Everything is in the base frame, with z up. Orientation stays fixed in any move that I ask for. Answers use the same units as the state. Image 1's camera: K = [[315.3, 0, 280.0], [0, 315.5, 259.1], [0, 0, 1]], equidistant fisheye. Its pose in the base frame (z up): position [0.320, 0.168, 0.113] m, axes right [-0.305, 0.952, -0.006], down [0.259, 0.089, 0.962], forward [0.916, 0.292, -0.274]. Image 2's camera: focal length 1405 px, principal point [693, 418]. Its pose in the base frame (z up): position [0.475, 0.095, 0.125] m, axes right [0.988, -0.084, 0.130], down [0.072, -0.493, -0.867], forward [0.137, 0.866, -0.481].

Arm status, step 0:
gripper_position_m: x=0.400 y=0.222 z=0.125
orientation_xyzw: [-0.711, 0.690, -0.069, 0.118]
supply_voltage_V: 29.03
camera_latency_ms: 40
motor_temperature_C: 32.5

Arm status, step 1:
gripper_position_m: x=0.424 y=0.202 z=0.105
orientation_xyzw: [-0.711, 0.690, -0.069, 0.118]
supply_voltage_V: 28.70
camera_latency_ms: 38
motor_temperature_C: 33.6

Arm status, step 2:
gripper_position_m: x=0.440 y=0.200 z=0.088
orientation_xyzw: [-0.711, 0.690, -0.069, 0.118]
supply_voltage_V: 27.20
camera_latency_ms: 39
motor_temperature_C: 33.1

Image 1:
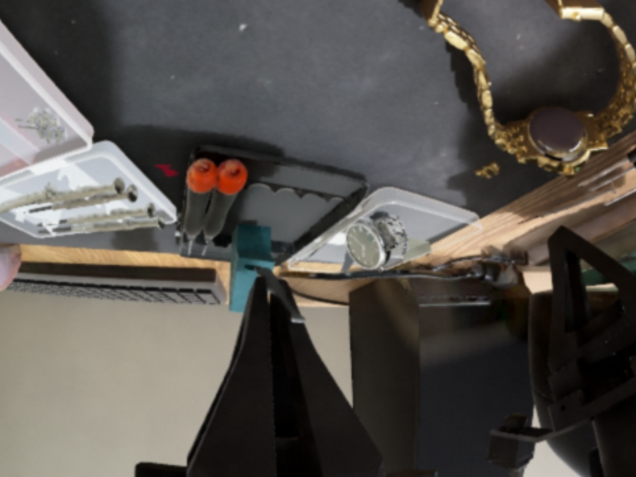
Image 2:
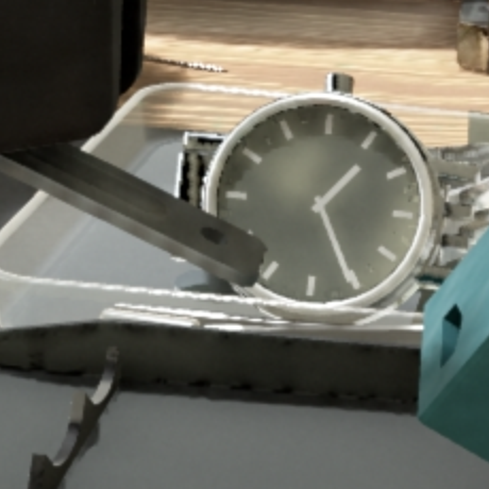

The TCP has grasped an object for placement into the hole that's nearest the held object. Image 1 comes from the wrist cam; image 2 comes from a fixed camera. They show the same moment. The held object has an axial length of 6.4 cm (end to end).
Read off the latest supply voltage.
27.20 V

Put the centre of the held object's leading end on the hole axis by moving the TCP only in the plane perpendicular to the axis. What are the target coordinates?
x=0.443 y=0.198 z=0.092

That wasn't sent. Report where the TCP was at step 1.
x=0.424 y=0.202 z=0.105

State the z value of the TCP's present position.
0.088 m
